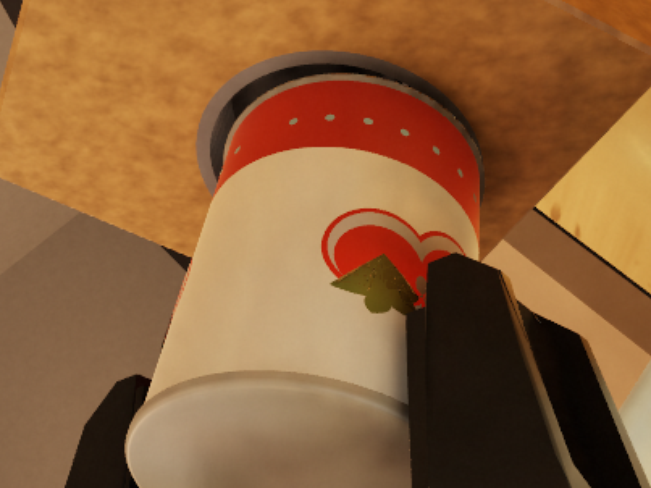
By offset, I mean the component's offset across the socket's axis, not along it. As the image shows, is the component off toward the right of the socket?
Yes

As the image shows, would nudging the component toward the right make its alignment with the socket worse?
Yes

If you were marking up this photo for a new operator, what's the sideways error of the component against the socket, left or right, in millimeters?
Right, 2.9 mm

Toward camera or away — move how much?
2.4 mm away from the camera.

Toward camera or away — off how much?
2.4 mm toward the camera.
